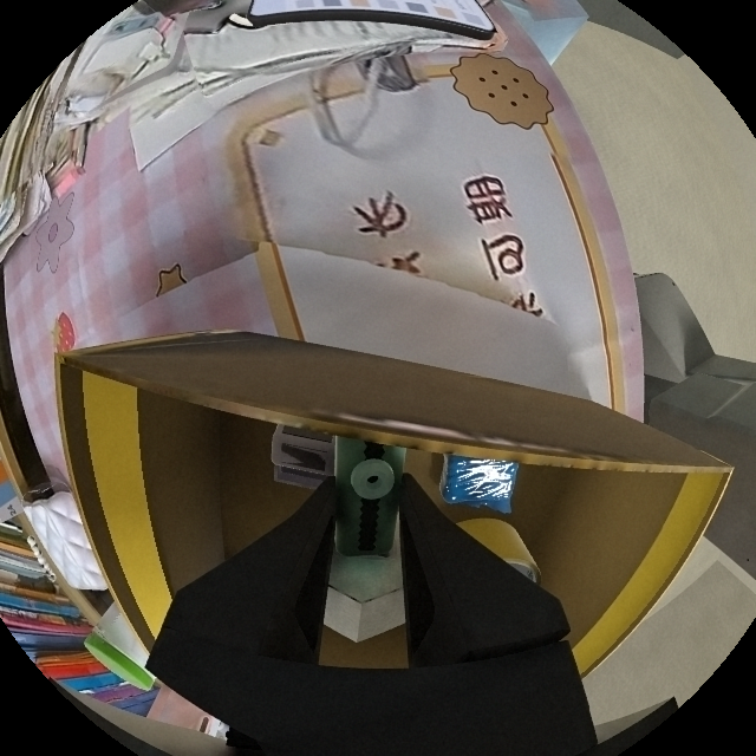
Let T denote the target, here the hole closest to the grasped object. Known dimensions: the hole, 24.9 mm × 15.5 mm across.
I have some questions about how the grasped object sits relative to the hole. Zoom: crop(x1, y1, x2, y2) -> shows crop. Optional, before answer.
crop(240, 420, 430, 610)
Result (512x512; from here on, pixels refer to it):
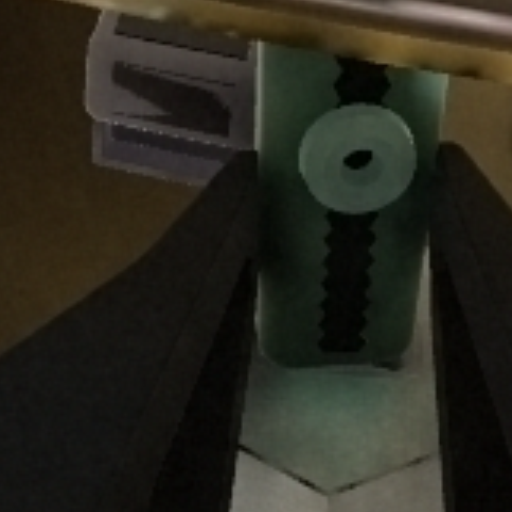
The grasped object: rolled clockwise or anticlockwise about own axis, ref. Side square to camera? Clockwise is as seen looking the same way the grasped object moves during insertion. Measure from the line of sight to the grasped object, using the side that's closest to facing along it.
anticlockwise
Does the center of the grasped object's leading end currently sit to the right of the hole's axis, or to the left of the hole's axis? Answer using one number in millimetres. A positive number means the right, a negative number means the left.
-0.4
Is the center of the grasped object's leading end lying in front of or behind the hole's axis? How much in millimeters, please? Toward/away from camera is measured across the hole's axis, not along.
in front, 2.8 mm
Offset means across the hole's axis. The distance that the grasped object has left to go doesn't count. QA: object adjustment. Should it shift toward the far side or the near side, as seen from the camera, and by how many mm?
Far side, 2.8 mm
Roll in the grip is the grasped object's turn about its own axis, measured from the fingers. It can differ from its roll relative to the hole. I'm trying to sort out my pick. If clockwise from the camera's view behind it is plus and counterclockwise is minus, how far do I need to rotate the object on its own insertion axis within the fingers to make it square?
11°
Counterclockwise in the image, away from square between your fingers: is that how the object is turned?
Yes
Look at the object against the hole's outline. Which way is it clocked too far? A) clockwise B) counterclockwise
B
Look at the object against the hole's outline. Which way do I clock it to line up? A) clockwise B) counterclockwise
A
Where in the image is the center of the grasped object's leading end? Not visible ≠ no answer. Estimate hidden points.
[331, 347]
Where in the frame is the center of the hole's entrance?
[335, 337]
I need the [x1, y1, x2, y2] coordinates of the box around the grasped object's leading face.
[264, 321, 399, 374]
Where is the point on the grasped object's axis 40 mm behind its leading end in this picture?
[347, 130]
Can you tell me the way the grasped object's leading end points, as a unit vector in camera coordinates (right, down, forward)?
[-0.08, 0.98, 0.18]
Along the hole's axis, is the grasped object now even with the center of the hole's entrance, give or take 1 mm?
yes
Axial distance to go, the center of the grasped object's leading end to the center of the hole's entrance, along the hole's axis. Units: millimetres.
0.3 mm
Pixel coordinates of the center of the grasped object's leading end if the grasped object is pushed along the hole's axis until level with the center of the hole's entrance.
[331, 348]
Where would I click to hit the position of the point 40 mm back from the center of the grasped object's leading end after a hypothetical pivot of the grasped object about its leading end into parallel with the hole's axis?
[353, 132]
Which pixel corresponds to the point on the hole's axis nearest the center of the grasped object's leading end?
[335, 336]
